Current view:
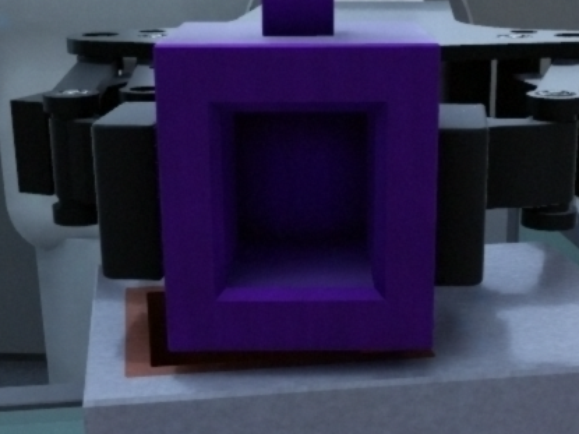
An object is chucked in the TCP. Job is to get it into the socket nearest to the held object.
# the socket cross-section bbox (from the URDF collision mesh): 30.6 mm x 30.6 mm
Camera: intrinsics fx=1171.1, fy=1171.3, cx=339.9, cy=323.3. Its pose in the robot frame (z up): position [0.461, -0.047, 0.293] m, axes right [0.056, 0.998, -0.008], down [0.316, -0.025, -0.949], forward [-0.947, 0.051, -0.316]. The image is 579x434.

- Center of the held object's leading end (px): (302,310)
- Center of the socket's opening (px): (266,319)
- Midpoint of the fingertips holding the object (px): (290,198)
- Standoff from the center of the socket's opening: 3.1 mm
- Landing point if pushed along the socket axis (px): (302,333)
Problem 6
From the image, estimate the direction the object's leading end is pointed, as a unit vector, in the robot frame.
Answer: [-0.01, -0.01, -1.00]
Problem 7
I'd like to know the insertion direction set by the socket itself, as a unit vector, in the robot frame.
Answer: [0.00, 0.00, -1.00]
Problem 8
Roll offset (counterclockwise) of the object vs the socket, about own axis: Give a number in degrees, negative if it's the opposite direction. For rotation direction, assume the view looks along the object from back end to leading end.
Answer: -9
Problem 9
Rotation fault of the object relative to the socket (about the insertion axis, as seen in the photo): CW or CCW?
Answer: CW
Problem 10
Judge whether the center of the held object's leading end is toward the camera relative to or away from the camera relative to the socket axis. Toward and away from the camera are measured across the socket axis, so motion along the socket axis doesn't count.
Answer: Toward
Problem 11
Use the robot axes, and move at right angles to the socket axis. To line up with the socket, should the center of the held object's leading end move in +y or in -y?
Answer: -y
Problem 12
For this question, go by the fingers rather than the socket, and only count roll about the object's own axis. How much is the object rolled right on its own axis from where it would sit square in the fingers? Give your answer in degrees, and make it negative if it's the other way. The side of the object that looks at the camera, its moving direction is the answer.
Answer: 5
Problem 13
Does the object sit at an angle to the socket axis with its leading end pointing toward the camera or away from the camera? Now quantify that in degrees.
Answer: 0 degrees
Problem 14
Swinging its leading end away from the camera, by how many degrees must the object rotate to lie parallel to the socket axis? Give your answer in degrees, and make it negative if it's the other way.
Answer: 0
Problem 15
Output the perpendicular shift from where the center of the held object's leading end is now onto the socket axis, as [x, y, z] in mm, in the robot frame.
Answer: [-6.1, -4.5, 0.0]
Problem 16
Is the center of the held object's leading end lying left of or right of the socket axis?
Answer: Right
